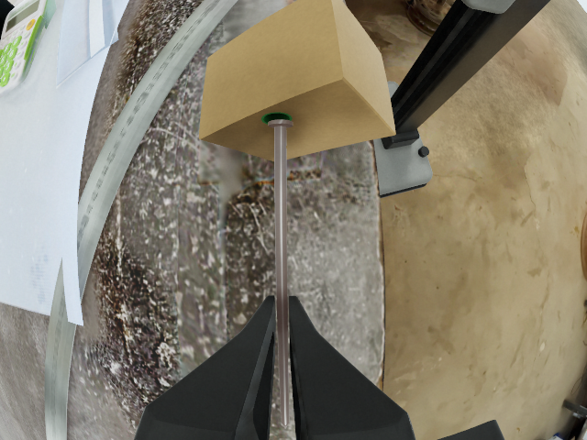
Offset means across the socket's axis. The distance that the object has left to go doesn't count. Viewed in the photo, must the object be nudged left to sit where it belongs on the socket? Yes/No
Yes

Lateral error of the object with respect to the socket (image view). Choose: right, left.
Right

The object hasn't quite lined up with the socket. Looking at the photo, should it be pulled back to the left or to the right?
It should be pulled back to the left.

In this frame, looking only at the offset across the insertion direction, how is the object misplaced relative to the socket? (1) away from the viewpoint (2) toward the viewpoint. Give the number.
2

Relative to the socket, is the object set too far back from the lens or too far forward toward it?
Too far forward toward the lens, 2 mm.

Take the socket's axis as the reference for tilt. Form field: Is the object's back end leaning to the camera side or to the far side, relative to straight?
The back end leans 13° to the far side.

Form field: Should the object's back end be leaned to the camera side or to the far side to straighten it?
The back end should be leaned 13° to the camera side.
